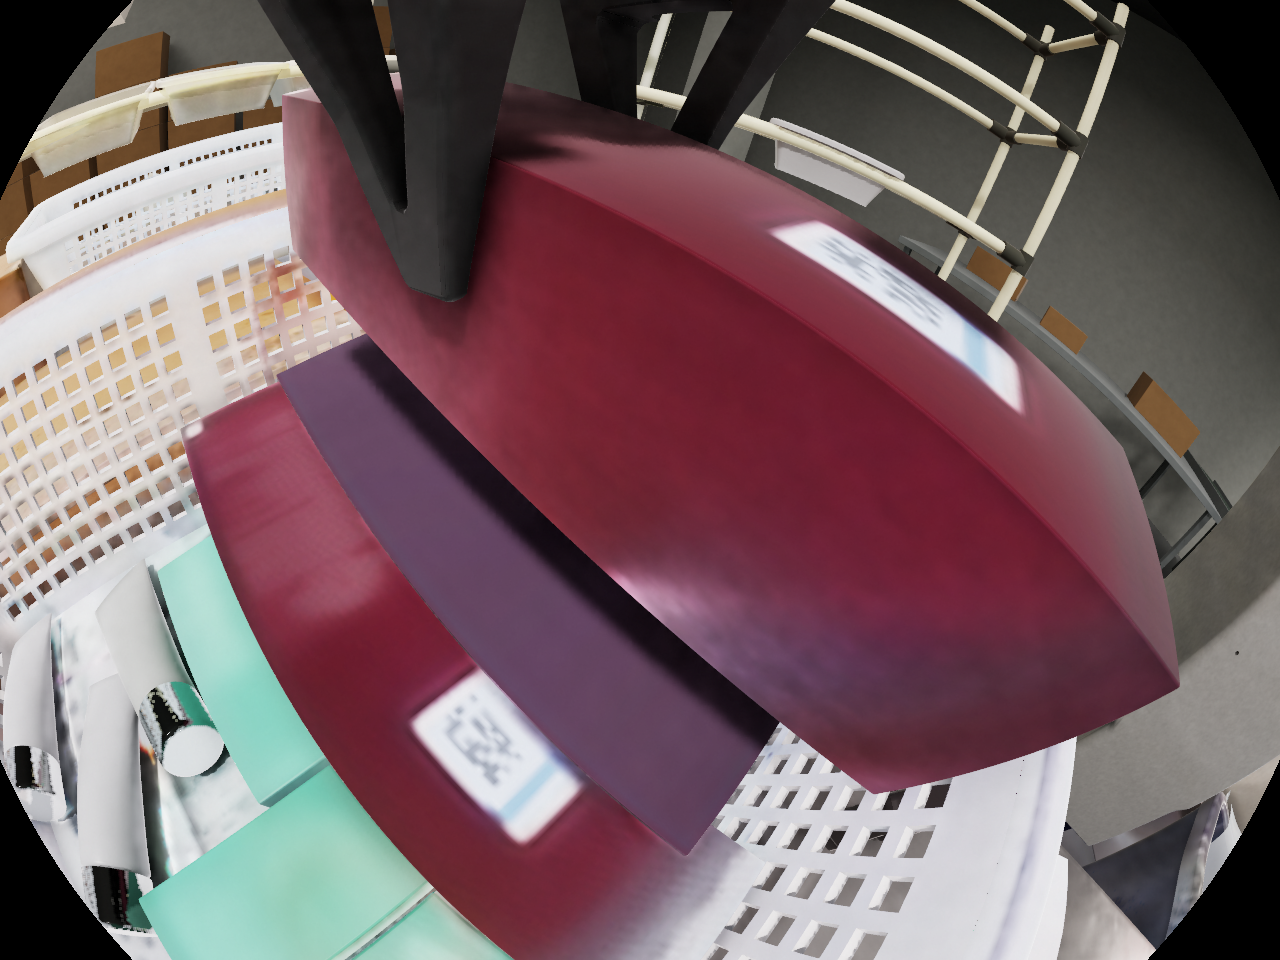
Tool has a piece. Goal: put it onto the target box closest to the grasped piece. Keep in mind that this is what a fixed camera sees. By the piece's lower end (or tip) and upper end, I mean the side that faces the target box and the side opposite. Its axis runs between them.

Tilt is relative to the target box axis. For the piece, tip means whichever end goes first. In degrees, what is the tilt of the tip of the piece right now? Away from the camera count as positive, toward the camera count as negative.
+6°
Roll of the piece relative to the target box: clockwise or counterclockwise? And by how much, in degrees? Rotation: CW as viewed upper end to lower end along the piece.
Counterclockwise, 2°
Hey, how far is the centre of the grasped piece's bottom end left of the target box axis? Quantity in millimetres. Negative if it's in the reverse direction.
-19.4
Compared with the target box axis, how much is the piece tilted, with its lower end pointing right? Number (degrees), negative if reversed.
0
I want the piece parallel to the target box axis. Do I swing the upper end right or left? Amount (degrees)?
0°
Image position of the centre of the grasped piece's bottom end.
(543, 366)
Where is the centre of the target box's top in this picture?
(460, 499)
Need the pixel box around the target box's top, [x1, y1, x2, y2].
[281, 327, 785, 852]
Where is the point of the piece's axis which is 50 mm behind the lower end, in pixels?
(584, 156)
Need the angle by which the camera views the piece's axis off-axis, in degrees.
51°
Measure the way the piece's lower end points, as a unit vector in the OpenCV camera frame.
[-0.26, 0.61, 0.75]
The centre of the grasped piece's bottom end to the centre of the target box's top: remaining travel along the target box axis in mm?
47.8 mm
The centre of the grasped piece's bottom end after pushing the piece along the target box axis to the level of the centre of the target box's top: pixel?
(525, 501)
